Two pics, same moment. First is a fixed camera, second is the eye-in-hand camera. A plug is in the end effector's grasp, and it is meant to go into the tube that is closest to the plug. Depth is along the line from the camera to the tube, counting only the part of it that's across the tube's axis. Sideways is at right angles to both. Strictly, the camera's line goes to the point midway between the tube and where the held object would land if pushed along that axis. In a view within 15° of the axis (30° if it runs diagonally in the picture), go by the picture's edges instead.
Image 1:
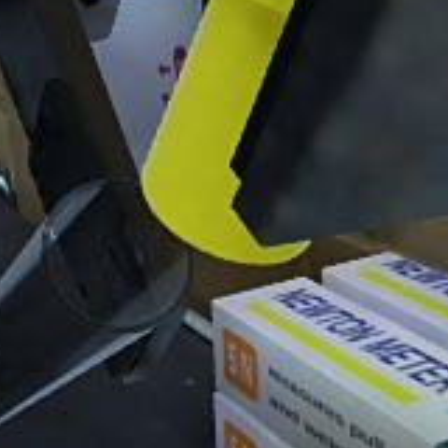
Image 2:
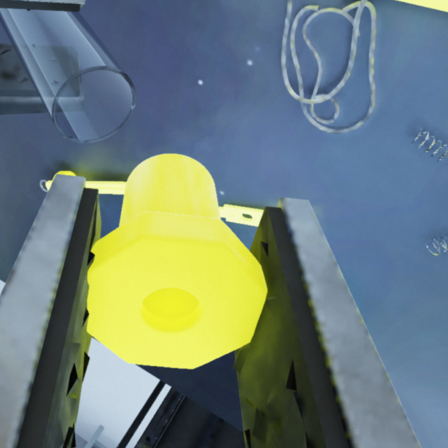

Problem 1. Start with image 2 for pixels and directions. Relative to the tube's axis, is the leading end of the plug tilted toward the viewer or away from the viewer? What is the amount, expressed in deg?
25 degrees away
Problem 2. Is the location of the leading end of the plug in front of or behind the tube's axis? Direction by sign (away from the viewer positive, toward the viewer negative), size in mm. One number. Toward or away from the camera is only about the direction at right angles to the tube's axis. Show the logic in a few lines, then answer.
Image 2: leading end at [170, 192], tube at [96, 108]
Image 1: leading end at [225, 203], tube at [119, 254]
Let g be the gap along the axis, d the offset away from image 2's camera, and s the offset to the right in image 2
s ≈ 3.0 mm
In image 2 it looks 19.1 mm out along the axis: 0.63 g + 0.77 d - 0.02 s = 19.1
In image 1 it looks 9.9 mm out along the axis: 0.4 g - 0.91 d + 0.05 s = 9.9
Solving: g = 28.3 mm, d = 1.7 mm
So: 1.7
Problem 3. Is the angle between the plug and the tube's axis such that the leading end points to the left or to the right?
right
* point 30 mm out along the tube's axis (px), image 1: [221, 161]
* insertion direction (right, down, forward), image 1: [-0.18, 0.25, 0.95]
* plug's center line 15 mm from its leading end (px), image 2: [170, 245]
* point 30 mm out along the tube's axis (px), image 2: [157, 203]
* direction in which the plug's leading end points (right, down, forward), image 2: [0.03, -0.57, 0.82]
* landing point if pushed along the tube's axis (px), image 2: [111, 105]
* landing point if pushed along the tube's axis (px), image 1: [128, 281]
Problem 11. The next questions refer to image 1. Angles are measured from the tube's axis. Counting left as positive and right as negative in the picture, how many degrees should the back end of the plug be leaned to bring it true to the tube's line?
3°
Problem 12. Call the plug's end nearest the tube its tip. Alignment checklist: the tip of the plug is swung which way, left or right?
left
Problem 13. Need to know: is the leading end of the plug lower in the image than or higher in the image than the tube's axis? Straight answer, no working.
lower
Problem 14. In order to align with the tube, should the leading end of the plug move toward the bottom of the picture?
no
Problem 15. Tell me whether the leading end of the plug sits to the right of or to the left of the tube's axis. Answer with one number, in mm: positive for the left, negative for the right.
-1.0
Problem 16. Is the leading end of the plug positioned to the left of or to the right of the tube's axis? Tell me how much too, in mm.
1.0 mm right
